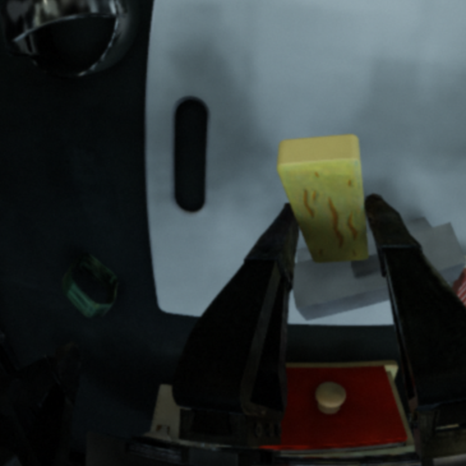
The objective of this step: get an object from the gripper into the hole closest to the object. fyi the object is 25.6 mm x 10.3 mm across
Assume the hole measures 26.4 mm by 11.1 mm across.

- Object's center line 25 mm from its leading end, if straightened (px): (334, 228)

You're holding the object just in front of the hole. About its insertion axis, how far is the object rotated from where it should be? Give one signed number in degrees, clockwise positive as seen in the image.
+11°

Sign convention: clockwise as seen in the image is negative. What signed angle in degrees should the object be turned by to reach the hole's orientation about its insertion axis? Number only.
11
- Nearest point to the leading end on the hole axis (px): (374, 238)
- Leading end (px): (340, 251)
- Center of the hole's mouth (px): (375, 263)
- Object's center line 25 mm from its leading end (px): (334, 227)
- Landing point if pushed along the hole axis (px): (346, 274)

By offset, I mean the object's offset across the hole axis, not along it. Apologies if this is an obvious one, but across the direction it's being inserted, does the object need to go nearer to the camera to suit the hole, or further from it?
further

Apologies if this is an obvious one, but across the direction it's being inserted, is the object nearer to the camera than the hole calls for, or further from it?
nearer

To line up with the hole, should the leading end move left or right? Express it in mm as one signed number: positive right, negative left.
16.4

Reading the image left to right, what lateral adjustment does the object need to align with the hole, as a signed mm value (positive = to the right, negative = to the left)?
+16.4 mm

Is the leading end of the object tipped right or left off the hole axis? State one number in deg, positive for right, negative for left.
0
